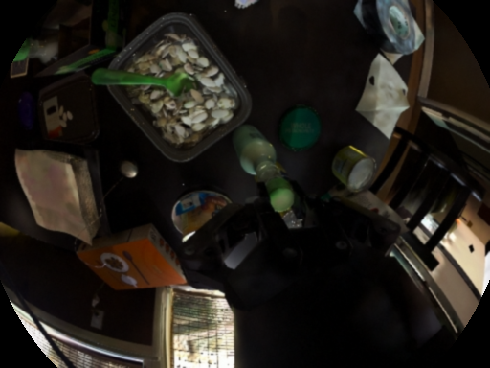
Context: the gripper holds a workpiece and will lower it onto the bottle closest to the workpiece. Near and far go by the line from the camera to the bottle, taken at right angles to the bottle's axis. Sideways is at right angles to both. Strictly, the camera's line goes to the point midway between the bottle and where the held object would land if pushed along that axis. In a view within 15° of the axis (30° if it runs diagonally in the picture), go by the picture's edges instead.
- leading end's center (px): (277, 190)
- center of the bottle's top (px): (274, 185)
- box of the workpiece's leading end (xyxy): [263, 177, 290, 201]
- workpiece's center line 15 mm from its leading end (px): (280, 198)
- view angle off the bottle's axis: 37°
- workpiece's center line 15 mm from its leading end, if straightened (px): (282, 199)
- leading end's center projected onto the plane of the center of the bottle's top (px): (274, 185)
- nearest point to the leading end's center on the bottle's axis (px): (277, 189)

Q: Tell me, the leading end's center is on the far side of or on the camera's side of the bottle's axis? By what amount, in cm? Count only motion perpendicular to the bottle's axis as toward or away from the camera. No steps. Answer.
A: 0.0 cm

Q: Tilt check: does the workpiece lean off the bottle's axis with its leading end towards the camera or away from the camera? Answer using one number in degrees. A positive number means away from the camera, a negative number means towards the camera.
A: 9
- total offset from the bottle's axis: 0.1 cm
